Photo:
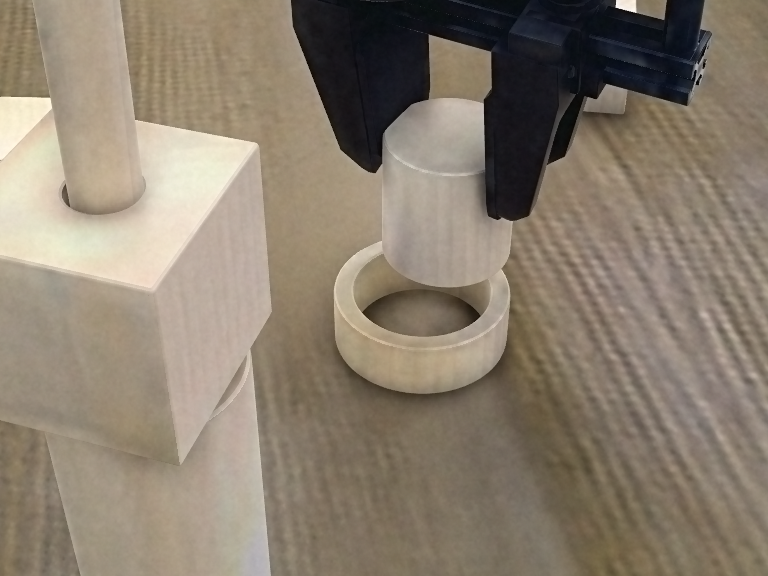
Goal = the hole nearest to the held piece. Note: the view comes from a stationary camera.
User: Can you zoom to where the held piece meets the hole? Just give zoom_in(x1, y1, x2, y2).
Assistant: zoom_in(250, 80, 570, 400)
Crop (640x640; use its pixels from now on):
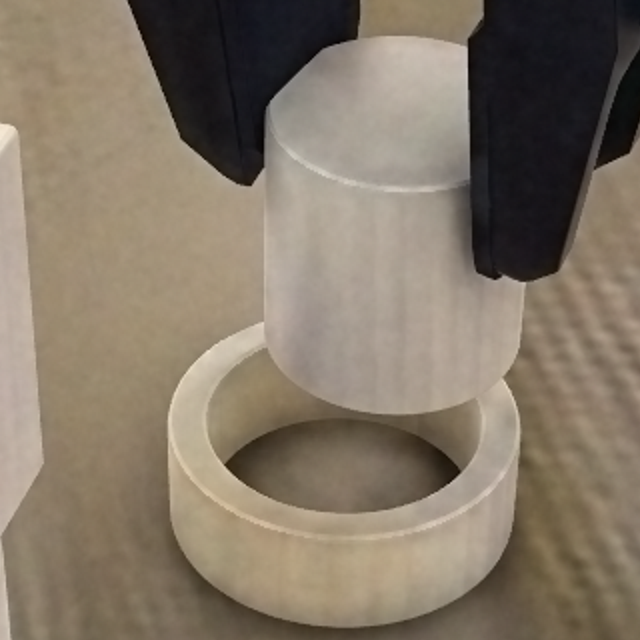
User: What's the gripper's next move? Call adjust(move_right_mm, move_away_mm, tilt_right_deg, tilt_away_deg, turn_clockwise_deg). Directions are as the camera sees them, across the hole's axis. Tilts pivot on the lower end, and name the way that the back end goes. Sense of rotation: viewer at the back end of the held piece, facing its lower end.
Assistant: adjust(-5.2, 1.1, 0, 1, 0)
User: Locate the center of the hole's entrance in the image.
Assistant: [344, 416]
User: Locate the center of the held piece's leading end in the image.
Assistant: [391, 331]
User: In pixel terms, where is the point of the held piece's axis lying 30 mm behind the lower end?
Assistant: [402, 114]
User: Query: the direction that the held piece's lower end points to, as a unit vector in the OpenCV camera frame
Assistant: [-0.01, 0.75, 0.66]
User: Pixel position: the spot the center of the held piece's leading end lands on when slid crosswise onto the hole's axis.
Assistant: [346, 324]
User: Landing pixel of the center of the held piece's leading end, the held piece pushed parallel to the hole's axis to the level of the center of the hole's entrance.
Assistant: [387, 423]
